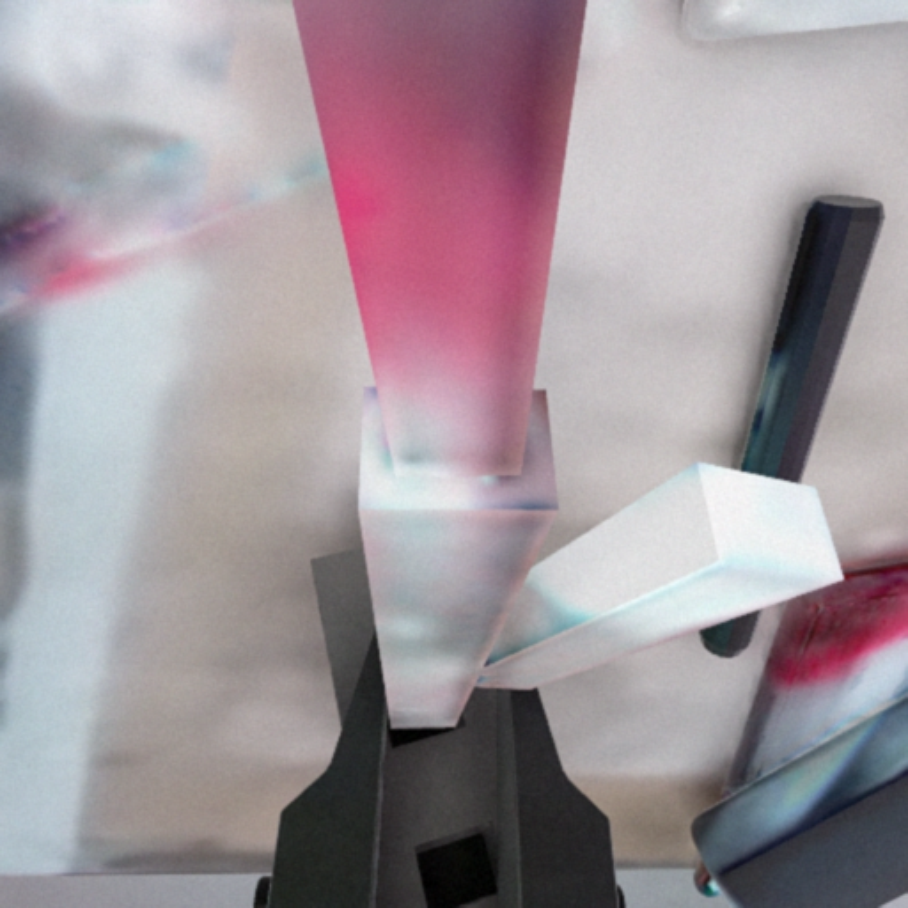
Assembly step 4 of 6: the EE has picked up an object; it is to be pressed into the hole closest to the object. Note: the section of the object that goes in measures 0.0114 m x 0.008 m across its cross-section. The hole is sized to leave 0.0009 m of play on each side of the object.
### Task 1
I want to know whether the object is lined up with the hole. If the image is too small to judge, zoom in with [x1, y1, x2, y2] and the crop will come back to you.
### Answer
[330, 610, 510, 790]
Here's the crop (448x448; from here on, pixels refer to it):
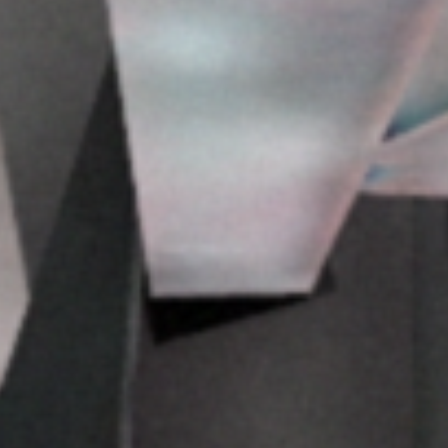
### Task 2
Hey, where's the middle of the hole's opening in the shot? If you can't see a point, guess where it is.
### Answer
(229, 247)
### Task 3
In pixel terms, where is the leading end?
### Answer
(230, 233)
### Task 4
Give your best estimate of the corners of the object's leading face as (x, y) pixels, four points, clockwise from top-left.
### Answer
(153, 176), (306, 173), (309, 292), (151, 296)
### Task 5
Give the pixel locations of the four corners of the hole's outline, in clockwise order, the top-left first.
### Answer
(123, 203), (299, 154), (337, 291), (154, 345)
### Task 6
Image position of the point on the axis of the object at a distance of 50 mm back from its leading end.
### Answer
(232, 54)
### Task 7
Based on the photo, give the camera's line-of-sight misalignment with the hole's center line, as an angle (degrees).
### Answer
13.2 degrees
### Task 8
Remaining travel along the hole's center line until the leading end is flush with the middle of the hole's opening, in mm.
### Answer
Hard to tell when looking along the axis: about 0 to 4 mm. A look from the side would settle it.
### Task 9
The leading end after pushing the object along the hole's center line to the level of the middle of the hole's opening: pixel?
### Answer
(230, 239)
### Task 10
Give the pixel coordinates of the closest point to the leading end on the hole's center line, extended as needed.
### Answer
(229, 241)
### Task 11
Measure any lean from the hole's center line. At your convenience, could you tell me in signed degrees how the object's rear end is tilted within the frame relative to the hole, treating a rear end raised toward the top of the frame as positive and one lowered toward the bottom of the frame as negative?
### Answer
-4.9°
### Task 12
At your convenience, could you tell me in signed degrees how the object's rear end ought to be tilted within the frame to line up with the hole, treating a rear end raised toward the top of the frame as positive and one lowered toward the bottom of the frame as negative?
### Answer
+4.9°
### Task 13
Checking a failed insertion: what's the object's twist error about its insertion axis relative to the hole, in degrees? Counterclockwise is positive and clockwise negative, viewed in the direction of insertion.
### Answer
-14.4°
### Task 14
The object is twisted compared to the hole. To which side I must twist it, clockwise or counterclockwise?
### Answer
Counterclockwise
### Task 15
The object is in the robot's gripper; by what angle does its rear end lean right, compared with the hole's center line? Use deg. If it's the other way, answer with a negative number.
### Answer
-0.4
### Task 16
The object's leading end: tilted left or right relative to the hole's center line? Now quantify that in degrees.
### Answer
Right, 0.4 degrees
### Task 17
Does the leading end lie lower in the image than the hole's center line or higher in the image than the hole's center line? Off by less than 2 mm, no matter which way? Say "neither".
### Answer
neither
